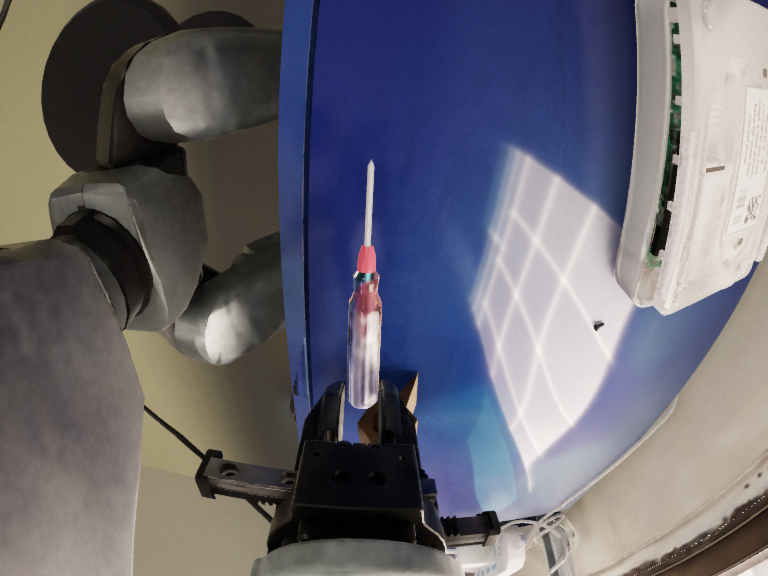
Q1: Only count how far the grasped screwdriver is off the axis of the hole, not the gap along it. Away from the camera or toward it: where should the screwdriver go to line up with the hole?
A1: Away from it
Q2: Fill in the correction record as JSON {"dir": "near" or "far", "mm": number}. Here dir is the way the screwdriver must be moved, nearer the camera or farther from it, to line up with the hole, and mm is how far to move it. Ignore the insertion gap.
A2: {"dir": "far", "mm": 3.5}
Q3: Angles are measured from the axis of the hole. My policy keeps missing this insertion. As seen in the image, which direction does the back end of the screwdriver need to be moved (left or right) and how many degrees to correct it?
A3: Left, 5 degrees
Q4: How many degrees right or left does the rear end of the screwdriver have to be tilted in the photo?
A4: 5° left.
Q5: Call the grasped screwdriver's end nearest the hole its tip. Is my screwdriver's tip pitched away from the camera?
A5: No.
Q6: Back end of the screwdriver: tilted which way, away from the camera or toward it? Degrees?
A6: Away from the camera, 12°
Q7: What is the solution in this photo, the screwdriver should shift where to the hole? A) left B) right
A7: B
